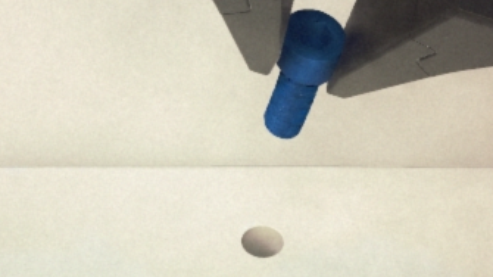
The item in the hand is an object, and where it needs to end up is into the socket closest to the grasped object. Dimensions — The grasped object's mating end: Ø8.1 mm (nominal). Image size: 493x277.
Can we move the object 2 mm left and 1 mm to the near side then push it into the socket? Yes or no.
No. Tilt the object's tail end 9.2° left and 7.5° to the far side, pivoting on its lower end. Then make that move, and slide it straight in.
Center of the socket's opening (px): (262, 241)
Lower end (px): (282, 123)
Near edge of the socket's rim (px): (261, 256)
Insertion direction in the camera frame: [-0.04, 0.65, 0.76]
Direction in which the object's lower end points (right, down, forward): [-0.18, 0.52, 0.83]
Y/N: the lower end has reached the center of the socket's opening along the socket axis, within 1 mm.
No
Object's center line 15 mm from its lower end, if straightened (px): (287, 67)
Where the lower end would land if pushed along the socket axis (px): (271, 239)
